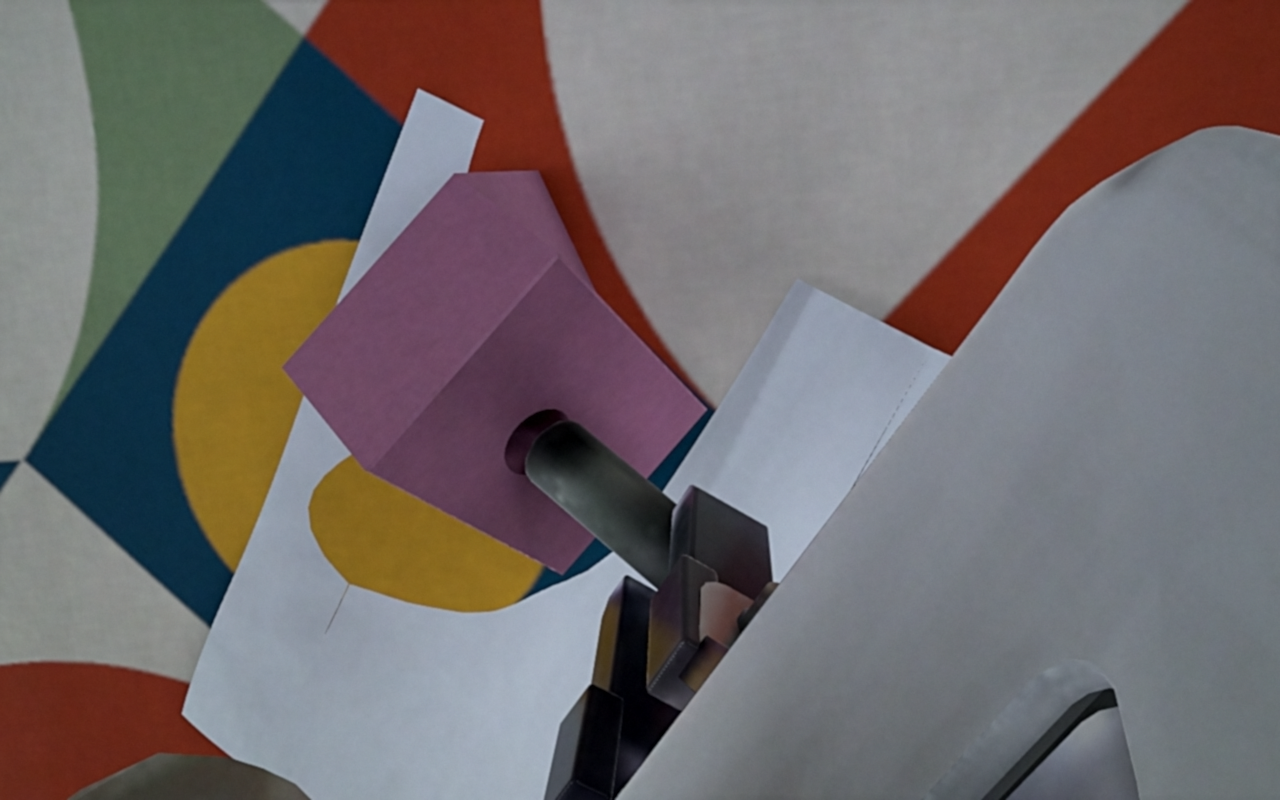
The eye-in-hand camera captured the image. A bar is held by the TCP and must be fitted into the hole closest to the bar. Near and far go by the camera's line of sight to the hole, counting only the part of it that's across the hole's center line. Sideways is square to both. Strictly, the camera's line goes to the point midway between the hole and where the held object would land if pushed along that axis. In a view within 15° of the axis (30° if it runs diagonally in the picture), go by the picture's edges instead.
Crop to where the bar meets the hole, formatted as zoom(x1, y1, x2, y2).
zoom(420, 260, 720, 560)
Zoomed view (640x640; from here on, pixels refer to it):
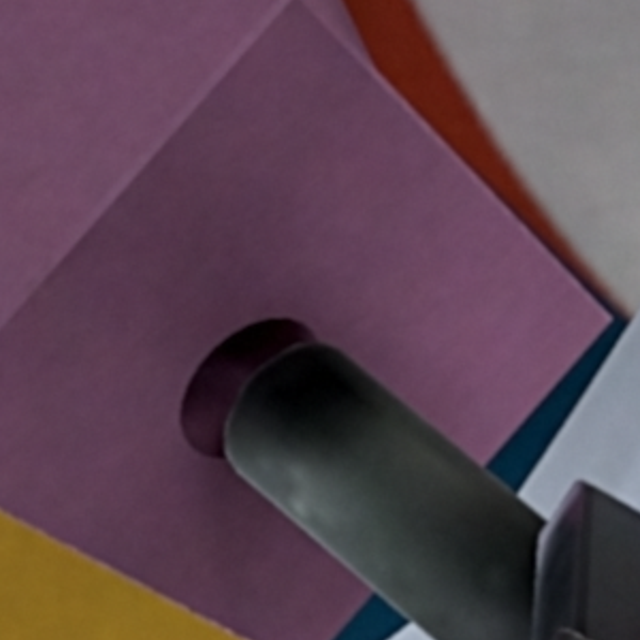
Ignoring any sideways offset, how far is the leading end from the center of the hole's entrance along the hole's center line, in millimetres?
1.0 mm
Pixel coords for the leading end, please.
[255, 381]
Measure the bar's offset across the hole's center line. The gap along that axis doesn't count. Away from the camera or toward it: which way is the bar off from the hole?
toward
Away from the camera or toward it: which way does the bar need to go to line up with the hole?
away
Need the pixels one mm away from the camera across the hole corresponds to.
6.4
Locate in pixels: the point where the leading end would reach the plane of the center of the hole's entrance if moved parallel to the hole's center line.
[249, 375]
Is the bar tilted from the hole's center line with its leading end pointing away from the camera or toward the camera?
toward
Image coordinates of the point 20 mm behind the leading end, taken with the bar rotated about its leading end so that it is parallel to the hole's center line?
[377, 500]
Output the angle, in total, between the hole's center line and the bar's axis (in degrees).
21 degrees
